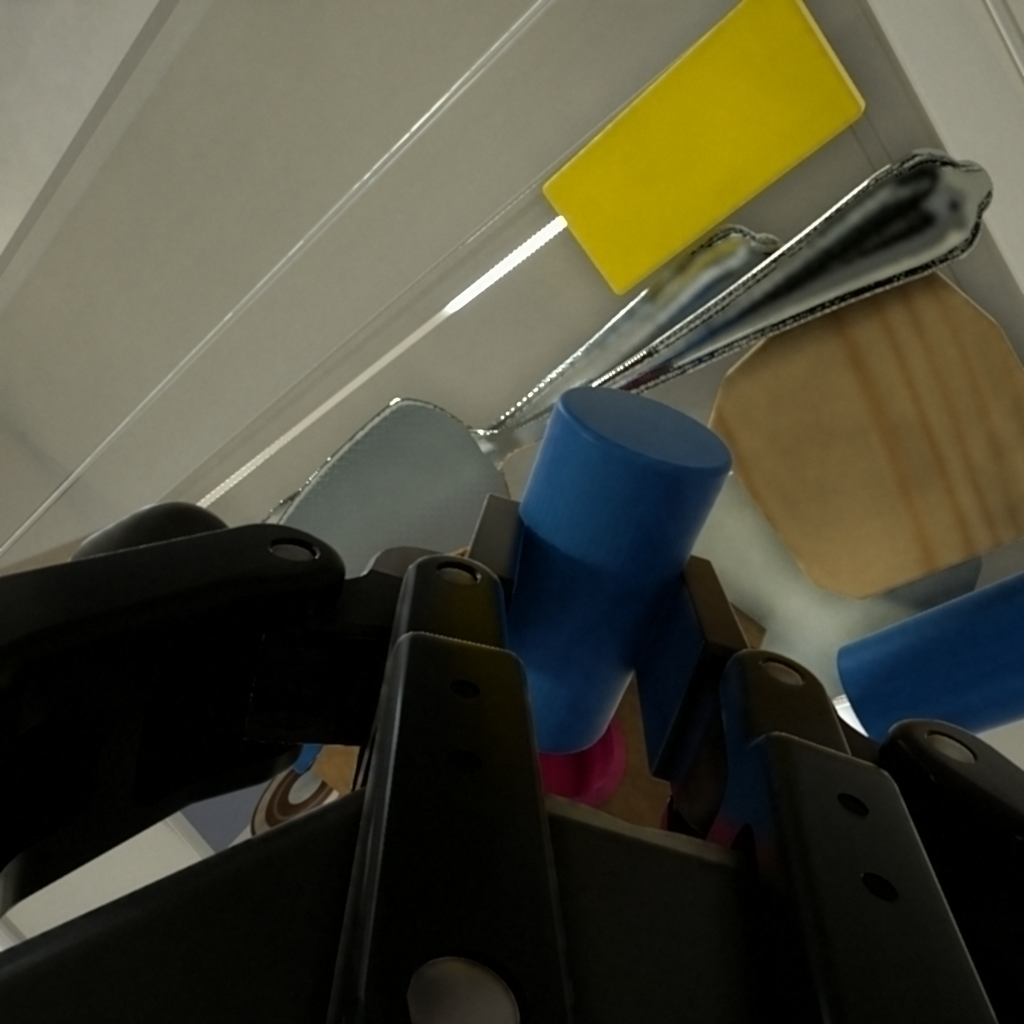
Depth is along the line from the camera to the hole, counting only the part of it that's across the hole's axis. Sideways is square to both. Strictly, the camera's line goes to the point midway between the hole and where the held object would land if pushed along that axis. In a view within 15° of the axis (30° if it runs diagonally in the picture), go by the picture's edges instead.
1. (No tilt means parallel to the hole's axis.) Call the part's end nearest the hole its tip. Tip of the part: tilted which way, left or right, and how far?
13° to the right

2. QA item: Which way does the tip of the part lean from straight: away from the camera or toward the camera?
The tip leans 5° toward the camera.

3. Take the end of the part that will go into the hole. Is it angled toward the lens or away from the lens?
Toward the lens

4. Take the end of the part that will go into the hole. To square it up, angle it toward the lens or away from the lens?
Away from the lens

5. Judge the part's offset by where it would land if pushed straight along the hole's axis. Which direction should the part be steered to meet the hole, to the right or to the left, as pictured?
It should be steered to the right.

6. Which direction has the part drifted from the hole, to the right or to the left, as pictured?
It has drifted to the left.

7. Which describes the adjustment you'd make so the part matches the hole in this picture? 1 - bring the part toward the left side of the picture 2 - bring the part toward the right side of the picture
2
